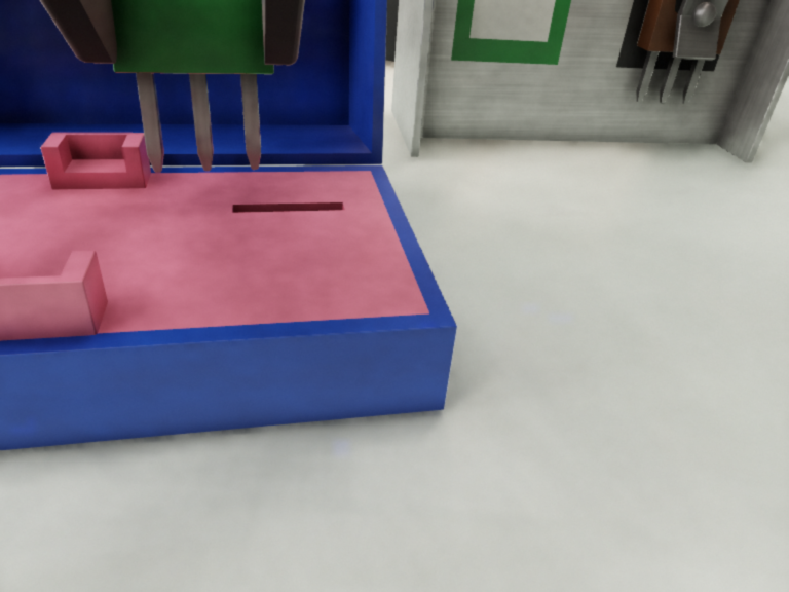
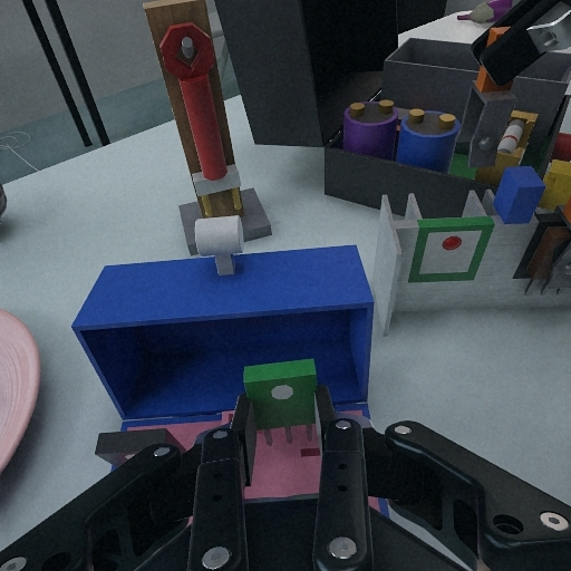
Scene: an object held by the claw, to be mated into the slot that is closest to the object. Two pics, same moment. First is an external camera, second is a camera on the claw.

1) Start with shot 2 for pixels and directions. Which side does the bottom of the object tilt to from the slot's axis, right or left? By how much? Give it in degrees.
right, 1°
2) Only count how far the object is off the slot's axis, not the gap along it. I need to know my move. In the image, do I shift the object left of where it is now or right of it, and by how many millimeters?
Right of it, 17.1 mm
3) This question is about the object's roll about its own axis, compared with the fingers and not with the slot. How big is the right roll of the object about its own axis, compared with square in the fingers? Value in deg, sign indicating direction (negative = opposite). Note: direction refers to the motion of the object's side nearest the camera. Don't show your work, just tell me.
2
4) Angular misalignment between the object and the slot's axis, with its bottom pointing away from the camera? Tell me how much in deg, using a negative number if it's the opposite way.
-10
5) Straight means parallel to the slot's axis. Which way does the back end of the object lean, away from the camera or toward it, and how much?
Away from the camera, 10 degrees.
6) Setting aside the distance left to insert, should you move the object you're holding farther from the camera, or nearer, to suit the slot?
Nearer
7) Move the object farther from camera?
No
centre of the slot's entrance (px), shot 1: (289, 207)
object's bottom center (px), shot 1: (207, 170)
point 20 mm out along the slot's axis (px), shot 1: (286, 119)
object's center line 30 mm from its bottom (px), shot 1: (192, 17)
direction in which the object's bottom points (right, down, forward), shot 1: [-0.02, 0.91, 0.40]
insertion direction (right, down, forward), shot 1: [-0.07, 0.83, 0.56]
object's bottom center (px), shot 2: (290, 443)
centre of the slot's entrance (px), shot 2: (325, 451)
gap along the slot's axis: 8.0 mm
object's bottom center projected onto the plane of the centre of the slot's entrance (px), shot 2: (291, 449)
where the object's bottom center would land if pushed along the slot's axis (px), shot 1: (211, 204)
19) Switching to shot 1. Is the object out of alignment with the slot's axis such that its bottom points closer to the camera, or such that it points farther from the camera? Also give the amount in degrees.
closer, 10°
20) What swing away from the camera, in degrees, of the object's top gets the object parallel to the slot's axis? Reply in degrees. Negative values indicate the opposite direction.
-10
